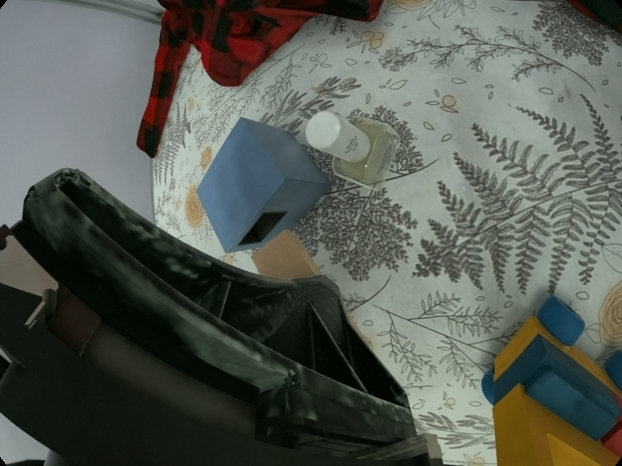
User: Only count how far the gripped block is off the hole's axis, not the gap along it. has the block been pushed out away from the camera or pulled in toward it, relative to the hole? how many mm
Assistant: pulled in toward the camera, 12.4 mm
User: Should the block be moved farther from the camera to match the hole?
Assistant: Yes
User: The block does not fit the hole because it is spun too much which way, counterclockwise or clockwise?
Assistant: clockwise
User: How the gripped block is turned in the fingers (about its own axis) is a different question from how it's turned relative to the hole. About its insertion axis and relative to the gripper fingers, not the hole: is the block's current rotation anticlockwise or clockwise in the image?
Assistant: clockwise
